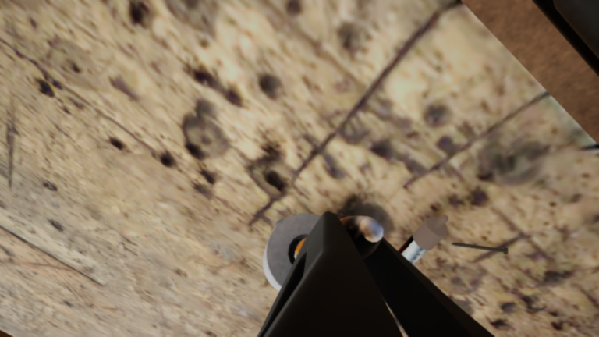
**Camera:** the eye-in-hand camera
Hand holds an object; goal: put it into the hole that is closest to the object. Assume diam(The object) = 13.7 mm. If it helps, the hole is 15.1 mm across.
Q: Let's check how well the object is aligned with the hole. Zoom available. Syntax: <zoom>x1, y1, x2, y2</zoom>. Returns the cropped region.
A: <zoom>240, 197, 380, 337</zoom>
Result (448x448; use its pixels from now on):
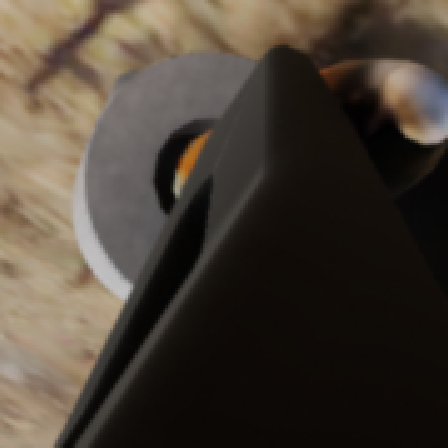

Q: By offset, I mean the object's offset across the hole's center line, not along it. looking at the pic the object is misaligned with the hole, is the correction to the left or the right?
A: to the left

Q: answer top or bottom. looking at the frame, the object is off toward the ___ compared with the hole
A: bottom

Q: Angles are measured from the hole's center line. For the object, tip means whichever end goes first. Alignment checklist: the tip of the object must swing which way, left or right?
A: right

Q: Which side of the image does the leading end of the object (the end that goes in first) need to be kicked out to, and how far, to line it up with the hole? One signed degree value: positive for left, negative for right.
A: -9°

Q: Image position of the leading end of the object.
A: [226, 186]

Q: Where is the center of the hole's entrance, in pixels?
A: [213, 177]

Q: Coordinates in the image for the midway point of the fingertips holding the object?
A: [330, 129]

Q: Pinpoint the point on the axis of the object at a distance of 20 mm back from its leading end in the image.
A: [291, 162]

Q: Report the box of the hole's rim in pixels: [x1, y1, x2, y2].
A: [153, 118, 272, 239]

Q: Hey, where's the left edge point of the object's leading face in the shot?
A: [172, 184]

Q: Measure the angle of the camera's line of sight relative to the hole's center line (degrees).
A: 12

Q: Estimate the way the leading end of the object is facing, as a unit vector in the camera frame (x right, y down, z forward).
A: [-0.30, 0.37, 0.88]

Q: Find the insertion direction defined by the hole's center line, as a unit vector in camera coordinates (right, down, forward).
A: [-0.15, 0.37, 0.92]

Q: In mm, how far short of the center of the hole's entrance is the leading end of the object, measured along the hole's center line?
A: Hard to tell when looking along the axis: about 0 to 8 mm. A side view would help.

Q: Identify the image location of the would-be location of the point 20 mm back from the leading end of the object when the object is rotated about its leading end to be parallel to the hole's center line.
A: [262, 165]

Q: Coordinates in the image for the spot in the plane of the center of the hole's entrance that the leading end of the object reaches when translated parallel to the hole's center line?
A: [218, 191]
